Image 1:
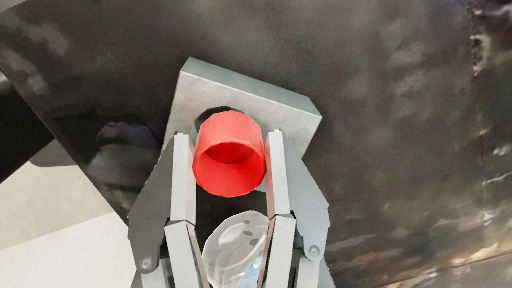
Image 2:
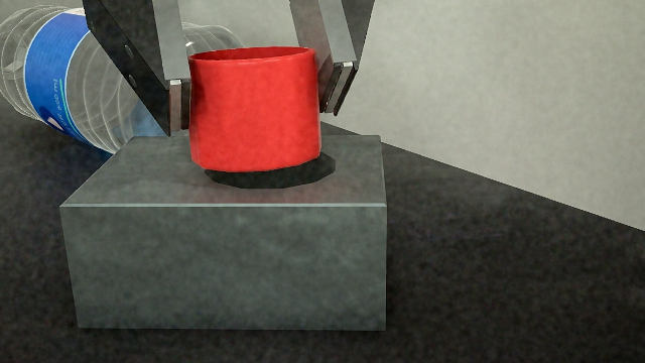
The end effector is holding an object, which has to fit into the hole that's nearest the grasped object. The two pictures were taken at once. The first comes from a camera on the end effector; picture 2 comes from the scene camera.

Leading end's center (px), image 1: [230, 138]
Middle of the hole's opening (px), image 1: [223, 136]
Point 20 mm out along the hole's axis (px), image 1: [222, 154]
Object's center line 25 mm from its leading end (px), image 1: [230, 165]
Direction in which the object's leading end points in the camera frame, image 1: [-0.08, -0.54, 0.84]
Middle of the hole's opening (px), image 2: [271, 166]
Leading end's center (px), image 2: [257, 156]
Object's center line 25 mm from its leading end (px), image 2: [250, 66]
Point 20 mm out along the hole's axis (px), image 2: [267, 96]
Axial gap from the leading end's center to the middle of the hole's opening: 3.2 mm
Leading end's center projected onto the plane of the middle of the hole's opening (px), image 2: [258, 167]
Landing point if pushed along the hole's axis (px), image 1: [230, 136]
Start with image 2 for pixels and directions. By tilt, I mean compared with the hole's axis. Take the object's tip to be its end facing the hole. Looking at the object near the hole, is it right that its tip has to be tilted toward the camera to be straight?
No
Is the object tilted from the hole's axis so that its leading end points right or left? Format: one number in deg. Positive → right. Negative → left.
+2
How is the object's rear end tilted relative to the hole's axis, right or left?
Left
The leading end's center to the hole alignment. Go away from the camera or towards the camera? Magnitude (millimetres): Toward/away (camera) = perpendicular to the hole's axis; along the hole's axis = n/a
Away, 1.0 mm
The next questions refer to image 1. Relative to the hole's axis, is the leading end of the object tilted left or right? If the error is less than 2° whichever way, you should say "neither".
neither
